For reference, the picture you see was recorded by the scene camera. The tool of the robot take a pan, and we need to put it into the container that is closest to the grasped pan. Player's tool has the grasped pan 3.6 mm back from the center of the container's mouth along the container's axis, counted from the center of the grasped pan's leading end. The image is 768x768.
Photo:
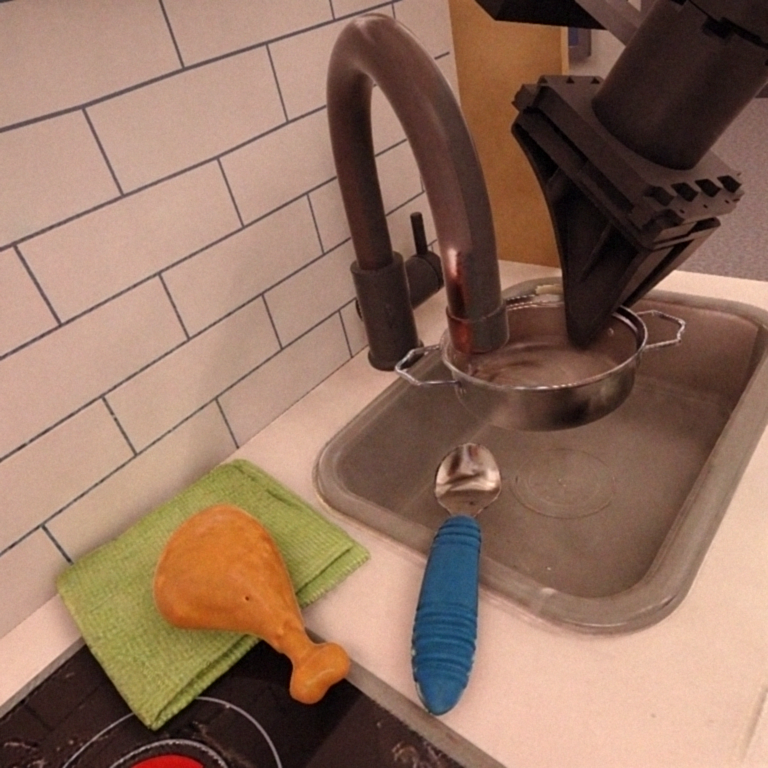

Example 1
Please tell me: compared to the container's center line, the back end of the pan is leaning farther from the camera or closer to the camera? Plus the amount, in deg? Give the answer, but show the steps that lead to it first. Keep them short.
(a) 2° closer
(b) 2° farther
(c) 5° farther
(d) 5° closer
Leading end at (541, 386)
30 mm back along its center line: (538, 336)
If it were straight, that would be at (538, 339)
The difference has a component of 2.6 px farther from the camera
At about 1.07 px/mm, that's 2.6 / 1.07 = 2.4 mm
Its back end leans asin(2.4 / 30) = 5° that way, so its leading end points closer to the camera
So: c

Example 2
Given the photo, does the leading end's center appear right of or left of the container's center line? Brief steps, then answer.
Leading end at (541, 386), container at (558, 391)
Gap along the axis ≈ 3.6 mm
Pushed straight in, it lands at (542, 392)
Its miss has a component of 16.2 px left
Scale that way ≈ 1.95 px/mm
Offset = 16.2 / 1.95 = 8.3 mm
So: left

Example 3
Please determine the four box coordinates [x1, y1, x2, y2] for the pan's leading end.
[462, 348, 627, 434]

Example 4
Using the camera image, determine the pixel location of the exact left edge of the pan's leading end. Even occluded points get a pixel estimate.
(462, 390)

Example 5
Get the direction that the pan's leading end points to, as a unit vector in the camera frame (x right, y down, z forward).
[0.18, 0.85, 0.50]

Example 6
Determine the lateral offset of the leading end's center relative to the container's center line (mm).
8.3 mm
